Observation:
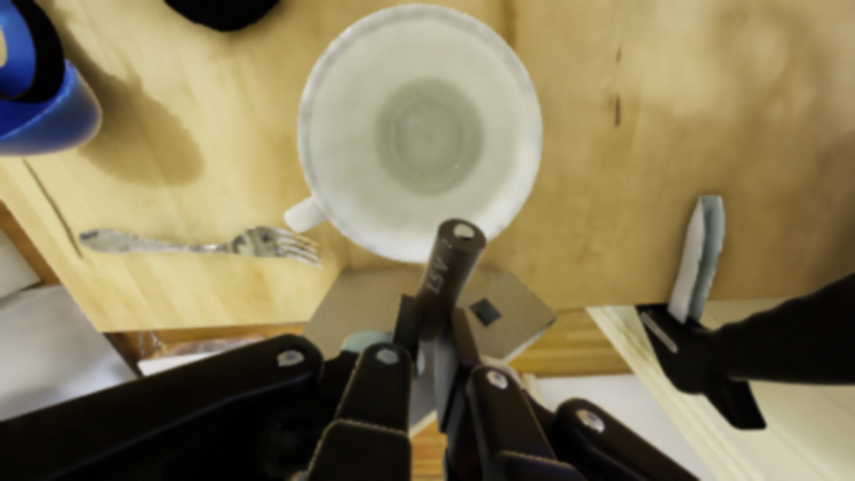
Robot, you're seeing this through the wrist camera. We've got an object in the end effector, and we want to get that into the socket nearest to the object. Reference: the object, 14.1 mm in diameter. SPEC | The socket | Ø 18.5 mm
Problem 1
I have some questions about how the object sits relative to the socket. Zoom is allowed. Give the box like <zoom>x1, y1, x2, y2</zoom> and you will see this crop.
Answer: <zoom>320, 210, 550, 440</zoom>
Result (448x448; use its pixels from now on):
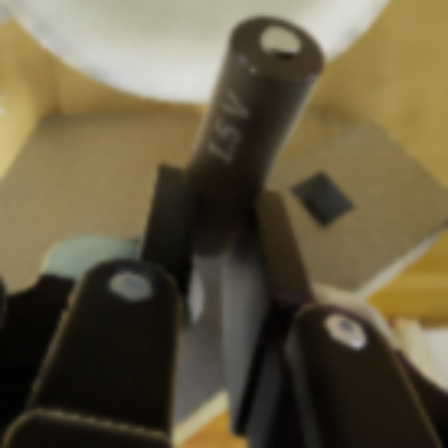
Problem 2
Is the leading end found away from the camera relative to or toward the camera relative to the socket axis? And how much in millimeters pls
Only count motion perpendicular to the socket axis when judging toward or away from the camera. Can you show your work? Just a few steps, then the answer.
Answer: Leading end at (204, 227), socket at (161, 292)
Gap along the axis ≈ 18.4 mm
Pushed straight in, it lands at (188, 270)
Its miss has a component of 29.9 px away from the camera
Scale that way ≈ 4.4 px/mm
Offset = 29.9 / 4.4 = 6.8 mm
Answer: 6.8 mm away
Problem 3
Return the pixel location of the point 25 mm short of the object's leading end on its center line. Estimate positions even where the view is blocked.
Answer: (235, 151)
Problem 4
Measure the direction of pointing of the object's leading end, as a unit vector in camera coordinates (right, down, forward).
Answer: [-0.22, 0.72, 0.65]
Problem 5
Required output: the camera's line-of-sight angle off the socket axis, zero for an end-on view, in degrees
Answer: 25
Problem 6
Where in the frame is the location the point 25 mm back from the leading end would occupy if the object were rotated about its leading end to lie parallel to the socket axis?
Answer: (231, 151)
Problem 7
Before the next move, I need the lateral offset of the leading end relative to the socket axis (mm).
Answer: 8.0
